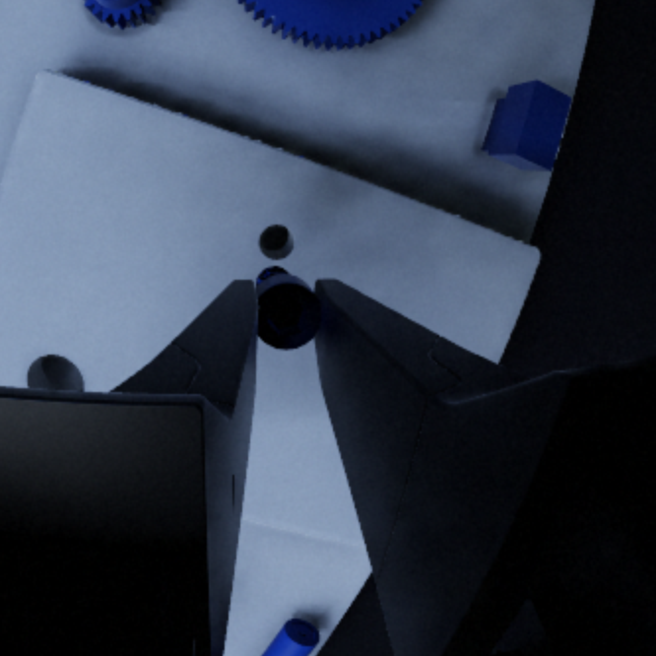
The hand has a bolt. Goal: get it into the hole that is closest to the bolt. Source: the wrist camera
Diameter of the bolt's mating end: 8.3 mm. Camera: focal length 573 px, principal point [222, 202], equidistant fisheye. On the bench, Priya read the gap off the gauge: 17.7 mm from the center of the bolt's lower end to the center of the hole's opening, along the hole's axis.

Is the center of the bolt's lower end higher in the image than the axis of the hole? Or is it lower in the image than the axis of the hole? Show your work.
Leading end at [273, 283], hole at [277, 242]
Gap along the axis ≈ 17.7 mm
Pushed straight in, it lands at [268, 268]
Its miss has a component of 26.4 px down in the image
Scale that way ≈ 3.82 px/mm
Offset = 26.4 / 3.82 = 6.9 mm
Answer: Lower
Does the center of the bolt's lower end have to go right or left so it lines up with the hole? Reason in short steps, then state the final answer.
Leading end at [273, 283], hole at [277, 242]
Gap along the axis ≈ 17.7 mm
Pushed straight in, it lands at [268, 268]
Its miss has a component of 8.2 px left
Scale that way ≈ 3.86 px/mm
Offset = 8.2 / 3.86 = 2.1 mm
Answer: Right
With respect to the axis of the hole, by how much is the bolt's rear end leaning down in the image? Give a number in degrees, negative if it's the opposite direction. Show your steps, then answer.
Leading end at [273, 283]
20 mm back along its center line: [283, 305]
If it were straight, that would be at [281, 305]
The difference has a component of 0.2 px down in the image
At about 4.95 px/mm, that's 0.2 / 4.95 = 0.0 mm
Its rear end leans asin(0.0 / 20) = 0° that way
Answer: 0
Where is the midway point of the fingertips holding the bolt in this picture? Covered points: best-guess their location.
[276, 305]
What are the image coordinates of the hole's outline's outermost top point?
[277, 224]
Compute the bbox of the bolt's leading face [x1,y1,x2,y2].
[255, 265, 291, 300]
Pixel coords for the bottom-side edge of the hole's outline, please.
[276, 259]
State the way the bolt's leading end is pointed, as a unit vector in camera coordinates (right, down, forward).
[0.00, -0.08, 1.00]
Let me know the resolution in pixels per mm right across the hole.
3.9
